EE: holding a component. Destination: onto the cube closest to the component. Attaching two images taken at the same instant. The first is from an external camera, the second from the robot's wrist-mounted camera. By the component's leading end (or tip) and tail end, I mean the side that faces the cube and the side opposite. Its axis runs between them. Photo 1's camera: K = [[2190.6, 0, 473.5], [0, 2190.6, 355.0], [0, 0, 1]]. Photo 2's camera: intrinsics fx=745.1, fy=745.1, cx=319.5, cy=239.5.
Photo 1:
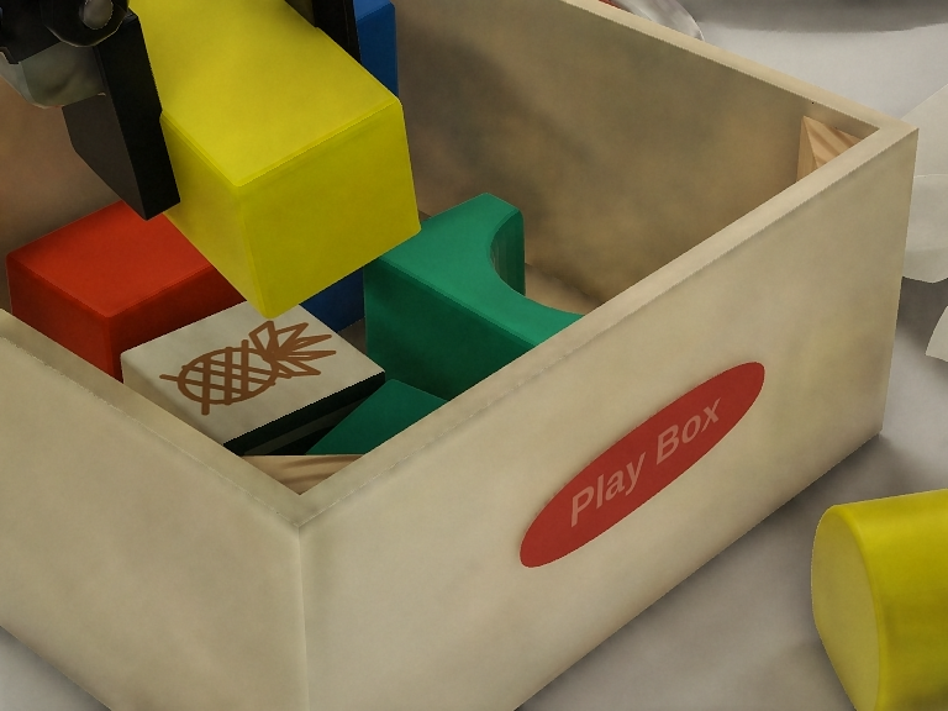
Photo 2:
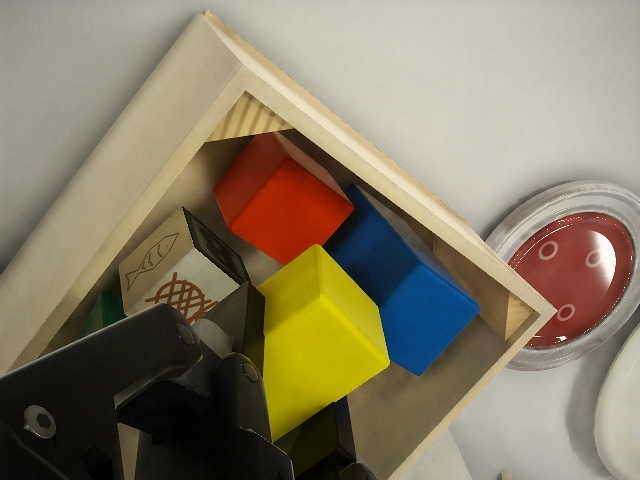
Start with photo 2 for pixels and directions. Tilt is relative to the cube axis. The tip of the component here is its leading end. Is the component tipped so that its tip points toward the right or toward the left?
Its tip points toward the right.
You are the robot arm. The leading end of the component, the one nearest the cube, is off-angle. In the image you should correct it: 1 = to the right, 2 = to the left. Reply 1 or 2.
2
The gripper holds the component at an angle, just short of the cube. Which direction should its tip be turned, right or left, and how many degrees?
Left, 13 degrees
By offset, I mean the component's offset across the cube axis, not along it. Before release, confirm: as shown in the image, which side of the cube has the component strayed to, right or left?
Right
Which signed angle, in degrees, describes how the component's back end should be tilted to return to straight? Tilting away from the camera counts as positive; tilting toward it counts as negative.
+5°
